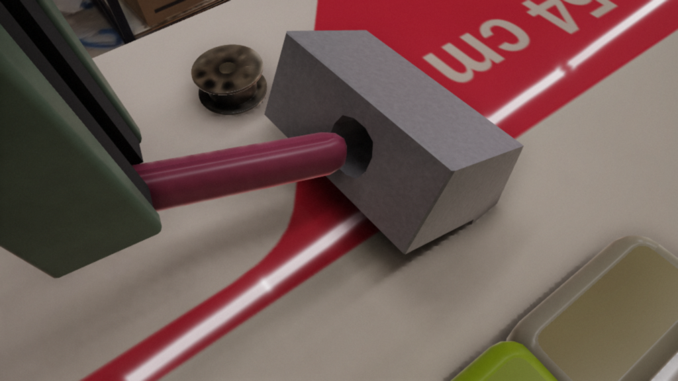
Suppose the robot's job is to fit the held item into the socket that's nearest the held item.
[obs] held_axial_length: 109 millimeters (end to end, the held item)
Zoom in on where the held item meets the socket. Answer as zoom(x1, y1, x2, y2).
zoom(220, 50, 430, 260)
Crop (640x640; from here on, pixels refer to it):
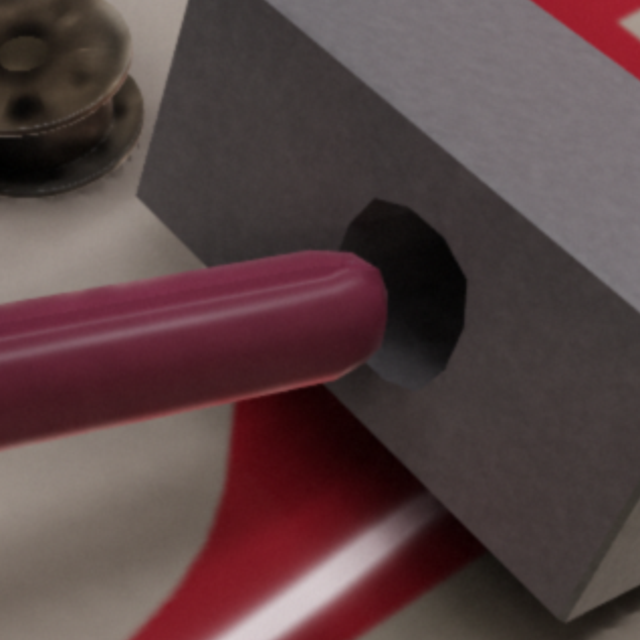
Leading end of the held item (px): (383, 303)
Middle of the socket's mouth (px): (395, 295)
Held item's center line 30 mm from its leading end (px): (38, 370)
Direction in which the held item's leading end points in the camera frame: [0.90, -0.21, 0.39]
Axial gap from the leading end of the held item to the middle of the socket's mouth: 2 mm
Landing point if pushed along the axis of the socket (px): (399, 299)
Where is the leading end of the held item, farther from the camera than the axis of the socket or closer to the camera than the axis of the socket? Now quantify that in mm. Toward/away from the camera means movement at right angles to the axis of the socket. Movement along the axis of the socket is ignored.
0 mm
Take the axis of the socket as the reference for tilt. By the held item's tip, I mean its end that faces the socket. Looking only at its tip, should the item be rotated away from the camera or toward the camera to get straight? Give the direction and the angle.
Away from the camera, 18.8°
